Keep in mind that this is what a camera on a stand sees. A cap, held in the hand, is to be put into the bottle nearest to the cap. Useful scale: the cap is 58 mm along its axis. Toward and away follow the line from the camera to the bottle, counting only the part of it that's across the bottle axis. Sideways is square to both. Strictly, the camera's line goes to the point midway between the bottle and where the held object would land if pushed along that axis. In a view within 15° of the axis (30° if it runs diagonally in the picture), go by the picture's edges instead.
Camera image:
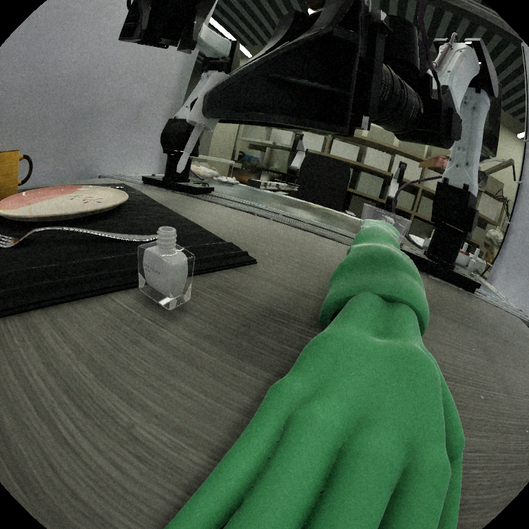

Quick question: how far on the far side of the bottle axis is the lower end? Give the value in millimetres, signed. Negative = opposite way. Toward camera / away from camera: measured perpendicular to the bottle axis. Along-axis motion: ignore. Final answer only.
-1.5

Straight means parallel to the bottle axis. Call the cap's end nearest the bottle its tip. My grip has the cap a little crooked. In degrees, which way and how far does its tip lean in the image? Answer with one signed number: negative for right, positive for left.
14°

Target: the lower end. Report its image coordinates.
(178, 172)

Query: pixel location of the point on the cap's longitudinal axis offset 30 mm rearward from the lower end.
(202, 121)

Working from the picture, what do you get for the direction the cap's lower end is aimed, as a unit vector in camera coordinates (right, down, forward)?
[-0.42, 0.87, 0.25]

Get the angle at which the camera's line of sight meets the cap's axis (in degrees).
88 deg

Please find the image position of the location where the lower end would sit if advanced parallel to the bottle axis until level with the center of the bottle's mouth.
(171, 229)

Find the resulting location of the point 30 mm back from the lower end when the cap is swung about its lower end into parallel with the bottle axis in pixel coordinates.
(189, 117)
